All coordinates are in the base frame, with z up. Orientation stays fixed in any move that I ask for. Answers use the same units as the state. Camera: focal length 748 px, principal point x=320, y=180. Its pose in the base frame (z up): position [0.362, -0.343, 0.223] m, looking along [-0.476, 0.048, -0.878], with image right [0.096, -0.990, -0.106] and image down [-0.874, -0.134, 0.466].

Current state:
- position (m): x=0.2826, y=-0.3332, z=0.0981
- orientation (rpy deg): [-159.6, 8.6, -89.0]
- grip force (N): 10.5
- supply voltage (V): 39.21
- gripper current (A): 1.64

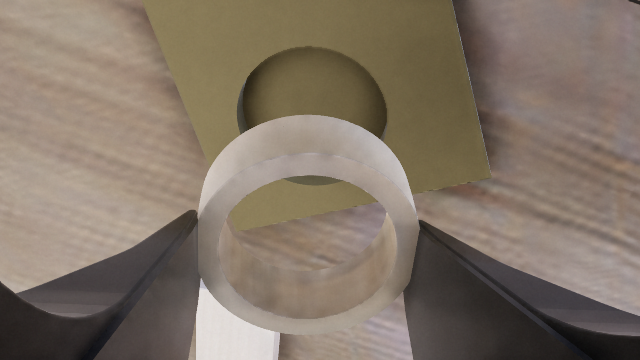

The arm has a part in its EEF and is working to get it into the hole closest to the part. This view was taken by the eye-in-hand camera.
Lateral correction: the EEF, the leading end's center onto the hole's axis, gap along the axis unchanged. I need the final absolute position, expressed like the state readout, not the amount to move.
x=0.2656, y=-0.3263, z=0.0981
